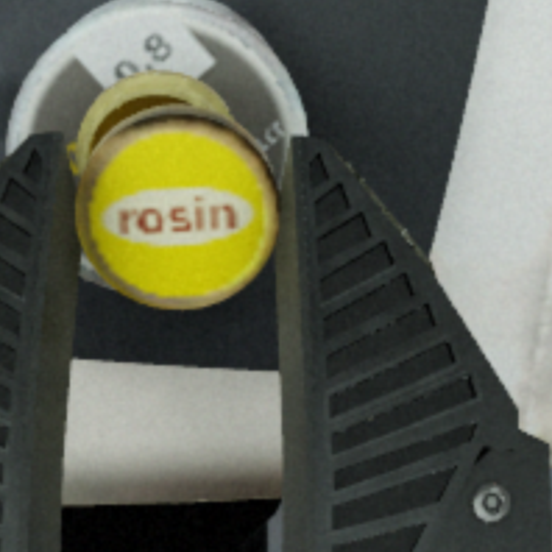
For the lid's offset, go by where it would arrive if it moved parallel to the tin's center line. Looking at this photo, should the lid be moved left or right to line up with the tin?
It should be moved left.
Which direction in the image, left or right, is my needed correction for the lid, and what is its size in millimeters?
Left, 4 mm
